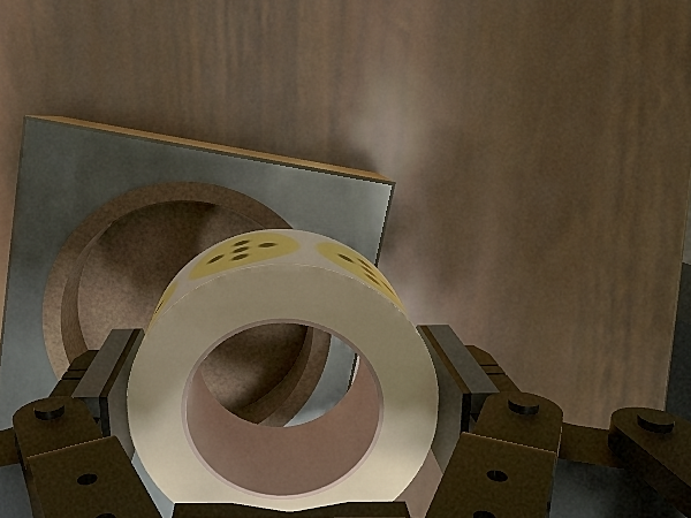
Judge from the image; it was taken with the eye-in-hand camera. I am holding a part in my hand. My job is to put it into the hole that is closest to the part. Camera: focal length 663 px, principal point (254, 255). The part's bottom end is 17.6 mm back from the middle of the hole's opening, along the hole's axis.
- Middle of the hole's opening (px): (186, 326)
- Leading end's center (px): (278, 355)
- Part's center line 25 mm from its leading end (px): (282, 406)
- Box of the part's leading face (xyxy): [148, 228, 409, 468]
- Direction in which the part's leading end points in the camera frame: [0.01, -0.28, 0.96]
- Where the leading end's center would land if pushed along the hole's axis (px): (277, 332)
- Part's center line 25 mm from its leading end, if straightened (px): (280, 397)
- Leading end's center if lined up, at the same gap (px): (177, 348)
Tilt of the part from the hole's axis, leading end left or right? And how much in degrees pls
Left, 1°
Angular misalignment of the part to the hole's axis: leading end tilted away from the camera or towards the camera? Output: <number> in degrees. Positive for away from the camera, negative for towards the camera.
-5
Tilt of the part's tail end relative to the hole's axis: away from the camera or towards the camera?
Away
